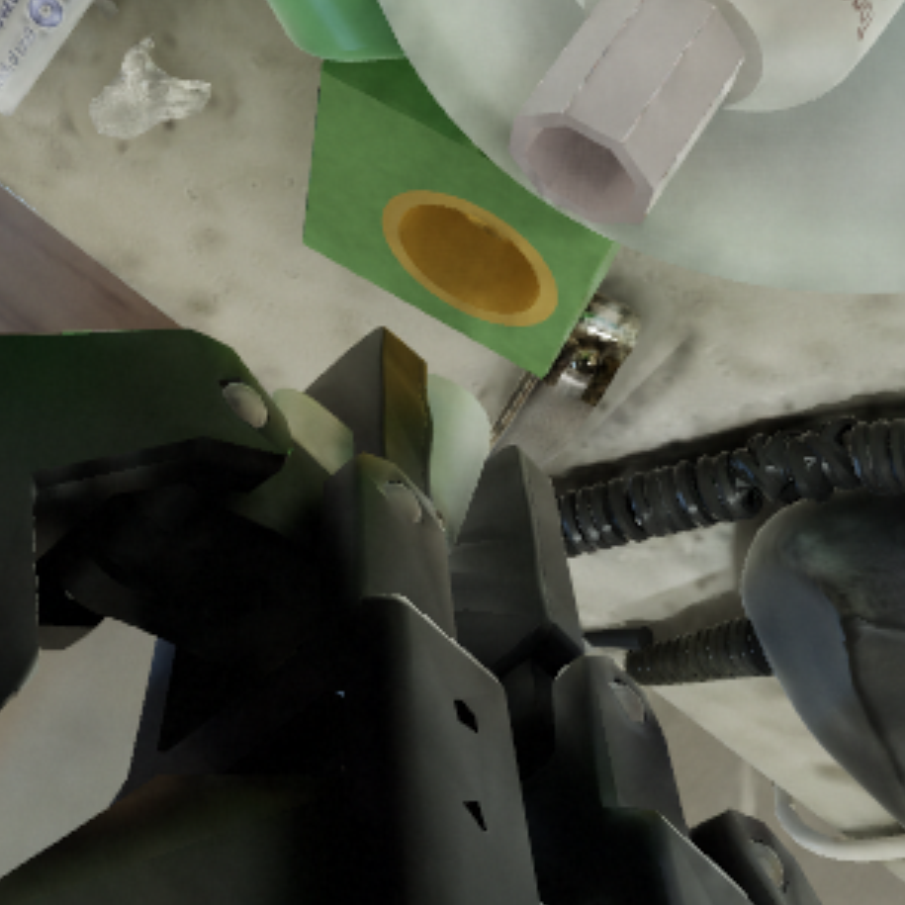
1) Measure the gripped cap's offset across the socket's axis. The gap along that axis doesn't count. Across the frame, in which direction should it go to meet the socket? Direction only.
left
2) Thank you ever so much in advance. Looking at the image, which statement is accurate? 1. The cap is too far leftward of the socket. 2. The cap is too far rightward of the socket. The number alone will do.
2
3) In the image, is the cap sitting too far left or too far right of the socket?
Right
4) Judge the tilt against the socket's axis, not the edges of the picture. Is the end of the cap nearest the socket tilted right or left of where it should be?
left
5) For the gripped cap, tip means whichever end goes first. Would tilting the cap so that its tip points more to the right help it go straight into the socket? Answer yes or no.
yes
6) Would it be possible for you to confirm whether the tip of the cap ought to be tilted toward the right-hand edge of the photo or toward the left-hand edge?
It ought to be tilted toward the right-hand edge.
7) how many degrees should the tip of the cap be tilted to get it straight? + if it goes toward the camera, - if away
+29°
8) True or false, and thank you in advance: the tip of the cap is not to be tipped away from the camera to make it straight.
True
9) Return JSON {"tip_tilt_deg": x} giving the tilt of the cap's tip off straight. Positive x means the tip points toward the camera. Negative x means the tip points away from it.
{"tip_tilt_deg": -29}
